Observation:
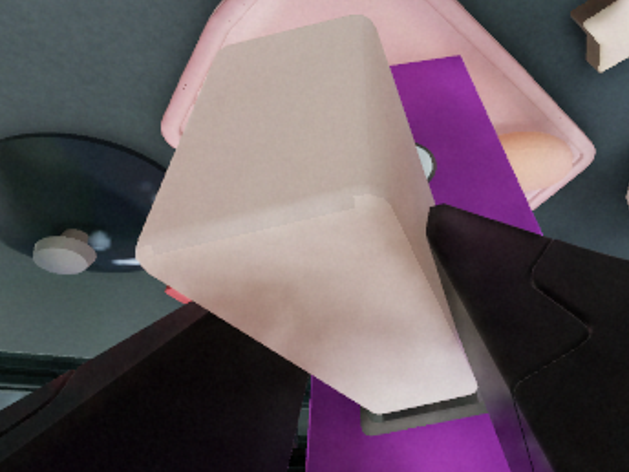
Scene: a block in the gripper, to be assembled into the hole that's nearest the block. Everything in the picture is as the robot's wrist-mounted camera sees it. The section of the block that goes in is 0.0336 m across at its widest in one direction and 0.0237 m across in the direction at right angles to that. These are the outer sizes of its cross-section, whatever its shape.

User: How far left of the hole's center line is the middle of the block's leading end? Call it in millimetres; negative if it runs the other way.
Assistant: -0.1

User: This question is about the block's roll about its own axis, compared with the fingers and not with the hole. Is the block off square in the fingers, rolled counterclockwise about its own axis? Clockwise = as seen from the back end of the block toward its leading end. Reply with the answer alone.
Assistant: No

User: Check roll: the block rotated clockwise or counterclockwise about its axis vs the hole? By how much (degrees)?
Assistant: 1° clockwise

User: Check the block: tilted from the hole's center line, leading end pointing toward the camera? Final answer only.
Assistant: No

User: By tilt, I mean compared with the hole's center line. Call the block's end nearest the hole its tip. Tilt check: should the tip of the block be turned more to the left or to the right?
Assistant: left

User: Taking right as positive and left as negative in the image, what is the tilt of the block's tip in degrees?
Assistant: 9°

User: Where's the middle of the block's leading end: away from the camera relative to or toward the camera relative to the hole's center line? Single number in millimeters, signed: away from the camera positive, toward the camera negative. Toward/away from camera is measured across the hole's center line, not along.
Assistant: -0.4

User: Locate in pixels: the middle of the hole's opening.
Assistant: [417, 330]

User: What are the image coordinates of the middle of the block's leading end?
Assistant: [417, 325]

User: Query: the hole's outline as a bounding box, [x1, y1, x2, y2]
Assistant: [362, 259, 489, 423]

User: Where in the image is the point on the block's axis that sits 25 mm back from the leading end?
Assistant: [389, 280]

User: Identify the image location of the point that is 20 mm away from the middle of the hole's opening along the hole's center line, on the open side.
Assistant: [409, 287]

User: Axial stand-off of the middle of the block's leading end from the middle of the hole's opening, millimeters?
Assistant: 3.3 mm

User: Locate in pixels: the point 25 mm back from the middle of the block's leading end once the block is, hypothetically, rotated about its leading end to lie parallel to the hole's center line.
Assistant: [406, 267]

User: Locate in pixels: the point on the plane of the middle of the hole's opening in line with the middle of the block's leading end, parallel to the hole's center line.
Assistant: [418, 332]
